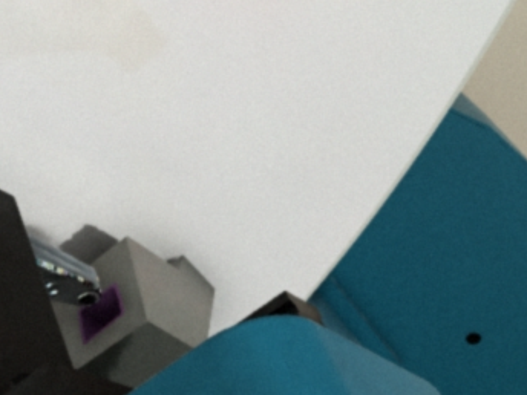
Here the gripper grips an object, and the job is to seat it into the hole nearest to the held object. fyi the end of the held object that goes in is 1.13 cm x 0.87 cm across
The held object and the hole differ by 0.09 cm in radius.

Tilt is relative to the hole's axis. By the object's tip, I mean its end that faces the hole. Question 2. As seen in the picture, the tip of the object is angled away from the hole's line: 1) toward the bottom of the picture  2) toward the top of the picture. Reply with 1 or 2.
2
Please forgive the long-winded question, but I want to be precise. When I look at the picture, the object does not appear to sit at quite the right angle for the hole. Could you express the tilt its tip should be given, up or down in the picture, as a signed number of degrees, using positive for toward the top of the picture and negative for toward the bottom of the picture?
-6°
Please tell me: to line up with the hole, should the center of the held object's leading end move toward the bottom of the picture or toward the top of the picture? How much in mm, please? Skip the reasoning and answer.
down, 4 mm
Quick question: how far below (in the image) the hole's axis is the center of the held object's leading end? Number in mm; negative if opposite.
-4
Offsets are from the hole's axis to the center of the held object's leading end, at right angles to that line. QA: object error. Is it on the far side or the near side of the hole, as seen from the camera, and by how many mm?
Far side, 3 mm
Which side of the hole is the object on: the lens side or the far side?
the far side
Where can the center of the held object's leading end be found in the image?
[95, 293]
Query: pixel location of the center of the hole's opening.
[100, 313]
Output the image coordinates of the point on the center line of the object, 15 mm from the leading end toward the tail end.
[53, 274]
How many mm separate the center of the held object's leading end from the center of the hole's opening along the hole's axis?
2 mm
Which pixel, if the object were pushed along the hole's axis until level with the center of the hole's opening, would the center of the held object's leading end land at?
[102, 296]
